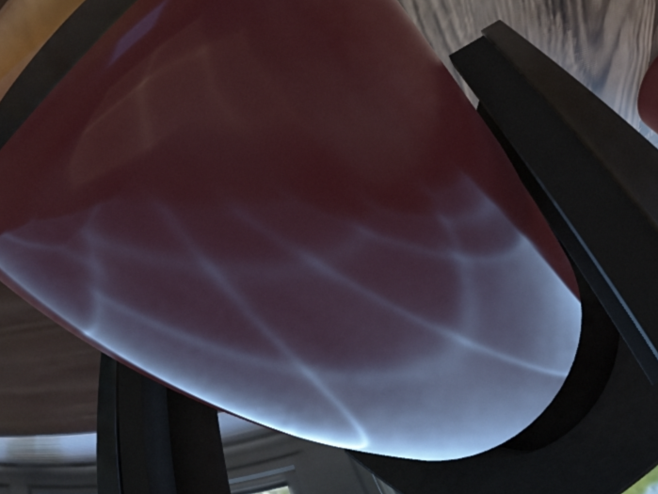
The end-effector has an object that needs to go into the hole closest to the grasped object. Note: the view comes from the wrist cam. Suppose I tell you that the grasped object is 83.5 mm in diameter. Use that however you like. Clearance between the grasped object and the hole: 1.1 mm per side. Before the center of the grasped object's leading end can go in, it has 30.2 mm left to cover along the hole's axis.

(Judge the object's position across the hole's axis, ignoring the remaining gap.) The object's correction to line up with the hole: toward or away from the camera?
Toward

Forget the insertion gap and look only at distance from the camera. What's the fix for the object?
Move it toward the camera.

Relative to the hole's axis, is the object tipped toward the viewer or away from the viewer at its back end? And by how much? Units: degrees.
11.9° toward

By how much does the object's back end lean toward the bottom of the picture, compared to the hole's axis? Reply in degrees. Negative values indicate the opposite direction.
-6.9

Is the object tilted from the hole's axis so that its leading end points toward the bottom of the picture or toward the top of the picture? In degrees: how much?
6.9° down

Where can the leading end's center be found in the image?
(433, 319)

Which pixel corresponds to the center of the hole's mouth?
(493, 336)

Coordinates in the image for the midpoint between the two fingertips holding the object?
(297, 142)

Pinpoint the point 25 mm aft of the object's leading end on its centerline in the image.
(396, 293)

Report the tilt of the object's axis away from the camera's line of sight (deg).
26.1

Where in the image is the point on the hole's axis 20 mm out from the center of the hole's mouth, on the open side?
(462, 326)

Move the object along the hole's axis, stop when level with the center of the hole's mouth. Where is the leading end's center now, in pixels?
(484, 334)

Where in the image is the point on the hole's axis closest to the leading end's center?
(444, 321)
